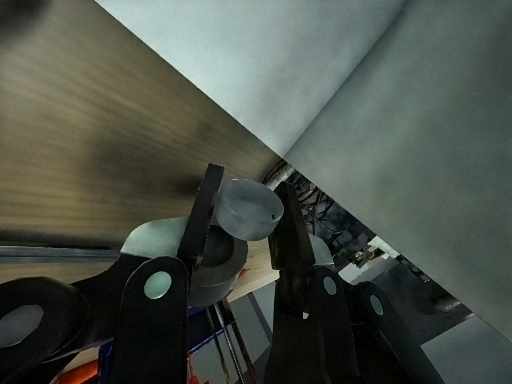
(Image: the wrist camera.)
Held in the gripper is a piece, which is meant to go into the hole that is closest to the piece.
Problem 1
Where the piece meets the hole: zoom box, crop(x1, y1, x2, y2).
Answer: crop(110, 160, 300, 350)
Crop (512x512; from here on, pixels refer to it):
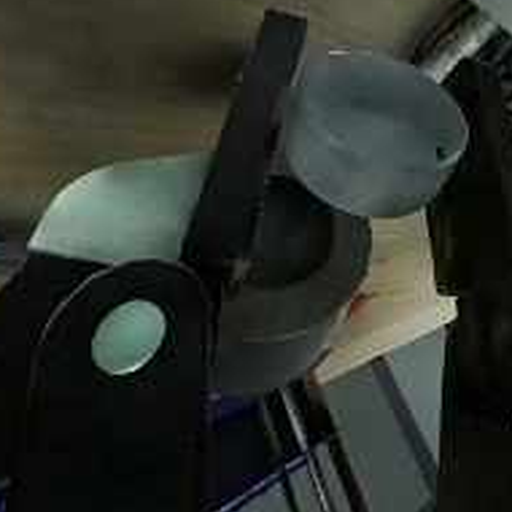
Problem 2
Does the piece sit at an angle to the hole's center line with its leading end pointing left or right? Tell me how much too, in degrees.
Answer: 0°
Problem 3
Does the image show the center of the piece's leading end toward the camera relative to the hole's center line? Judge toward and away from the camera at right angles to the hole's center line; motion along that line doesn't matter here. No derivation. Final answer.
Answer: yes
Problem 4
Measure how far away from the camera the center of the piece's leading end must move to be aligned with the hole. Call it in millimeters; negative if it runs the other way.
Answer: 5.1
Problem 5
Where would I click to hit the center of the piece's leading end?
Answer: [364, 152]
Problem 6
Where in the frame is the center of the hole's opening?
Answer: [272, 224]
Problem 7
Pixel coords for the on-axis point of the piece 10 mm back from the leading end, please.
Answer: [383, 108]
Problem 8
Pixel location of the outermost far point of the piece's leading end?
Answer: [376, 105]
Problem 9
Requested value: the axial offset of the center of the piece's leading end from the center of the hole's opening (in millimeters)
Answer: 34.2 mm
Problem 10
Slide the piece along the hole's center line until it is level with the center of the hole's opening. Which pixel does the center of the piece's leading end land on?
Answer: [318, 260]
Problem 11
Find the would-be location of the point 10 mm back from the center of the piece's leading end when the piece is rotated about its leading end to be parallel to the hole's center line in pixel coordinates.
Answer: [383, 108]
